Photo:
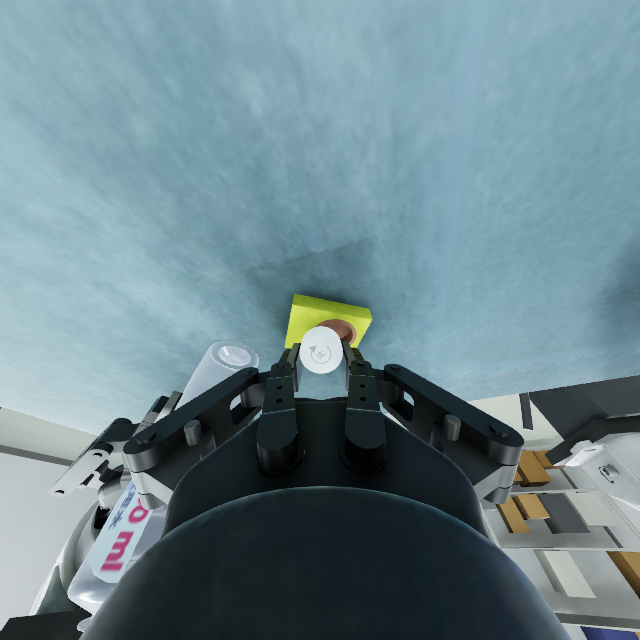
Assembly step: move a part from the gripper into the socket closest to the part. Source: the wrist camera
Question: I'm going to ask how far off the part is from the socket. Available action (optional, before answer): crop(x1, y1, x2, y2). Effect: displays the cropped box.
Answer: crop(240, 270, 370, 400)
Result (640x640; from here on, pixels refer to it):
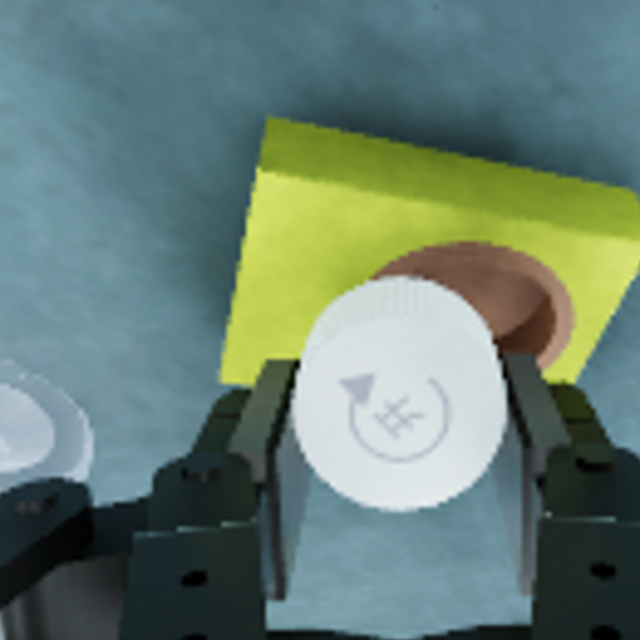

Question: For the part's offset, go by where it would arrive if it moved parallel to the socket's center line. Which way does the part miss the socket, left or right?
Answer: left

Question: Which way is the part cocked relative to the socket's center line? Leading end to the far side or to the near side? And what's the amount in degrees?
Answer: 28 deg to the far side

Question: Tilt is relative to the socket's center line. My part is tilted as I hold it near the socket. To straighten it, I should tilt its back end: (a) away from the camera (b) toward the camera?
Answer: a
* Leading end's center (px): [399, 370]
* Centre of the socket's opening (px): [461, 326]
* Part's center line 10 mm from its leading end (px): [399, 393]
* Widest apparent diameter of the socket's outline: 188 px
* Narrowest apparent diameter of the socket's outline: 131 px
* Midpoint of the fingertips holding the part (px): [400, 425]
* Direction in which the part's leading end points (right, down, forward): [0.01, -0.22, 0.97]
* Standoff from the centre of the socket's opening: 11.6 mm
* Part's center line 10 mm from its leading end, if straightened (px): [399, 418]
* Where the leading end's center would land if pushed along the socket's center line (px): [399, 319]
